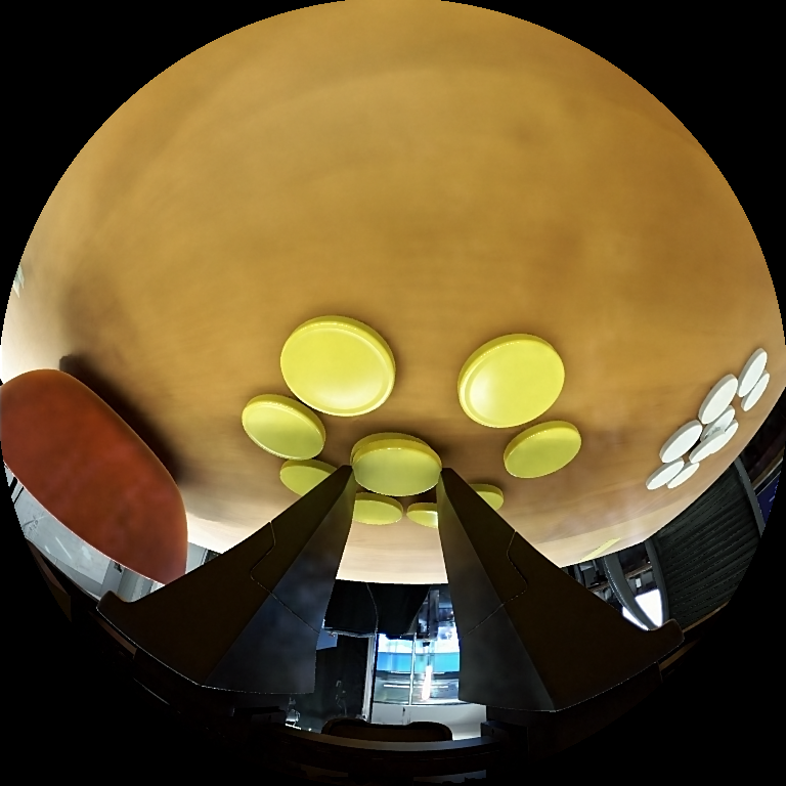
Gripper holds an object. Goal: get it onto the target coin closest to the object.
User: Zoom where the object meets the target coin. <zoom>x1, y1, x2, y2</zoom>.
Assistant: <zoom>310, 360, 470, 520</zoom>
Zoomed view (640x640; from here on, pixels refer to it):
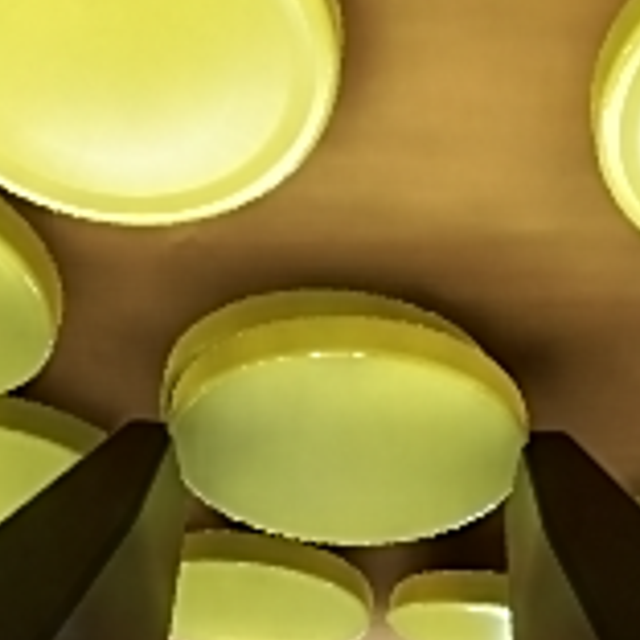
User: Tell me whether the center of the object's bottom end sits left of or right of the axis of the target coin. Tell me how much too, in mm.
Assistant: right, 2 mm
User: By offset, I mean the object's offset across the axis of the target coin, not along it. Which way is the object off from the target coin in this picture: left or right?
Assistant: right
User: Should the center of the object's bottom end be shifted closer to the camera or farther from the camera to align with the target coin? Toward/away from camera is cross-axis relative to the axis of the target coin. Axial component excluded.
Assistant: farther
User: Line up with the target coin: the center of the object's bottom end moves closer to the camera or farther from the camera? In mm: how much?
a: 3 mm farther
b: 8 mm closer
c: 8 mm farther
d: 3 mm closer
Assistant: a
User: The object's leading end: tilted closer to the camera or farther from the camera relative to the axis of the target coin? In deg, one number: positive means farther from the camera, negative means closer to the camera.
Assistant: 1
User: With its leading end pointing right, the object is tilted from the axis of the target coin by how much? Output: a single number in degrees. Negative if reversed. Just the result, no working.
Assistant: -1
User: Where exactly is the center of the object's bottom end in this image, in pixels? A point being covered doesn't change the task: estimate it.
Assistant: [348, 424]
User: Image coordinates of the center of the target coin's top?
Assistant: [328, 430]
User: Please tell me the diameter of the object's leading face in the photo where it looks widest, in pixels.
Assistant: 353 px
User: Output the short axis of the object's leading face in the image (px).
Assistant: 198 px
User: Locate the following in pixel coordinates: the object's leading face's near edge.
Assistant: [357, 312]
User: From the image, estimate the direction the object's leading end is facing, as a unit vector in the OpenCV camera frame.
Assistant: [0.05, -0.65, 0.76]
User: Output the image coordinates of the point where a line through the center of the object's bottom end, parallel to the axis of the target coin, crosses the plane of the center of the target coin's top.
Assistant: [349, 413]
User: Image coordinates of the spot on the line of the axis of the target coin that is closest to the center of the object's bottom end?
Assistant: [327, 441]
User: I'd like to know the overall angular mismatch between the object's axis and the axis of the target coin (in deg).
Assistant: 1°
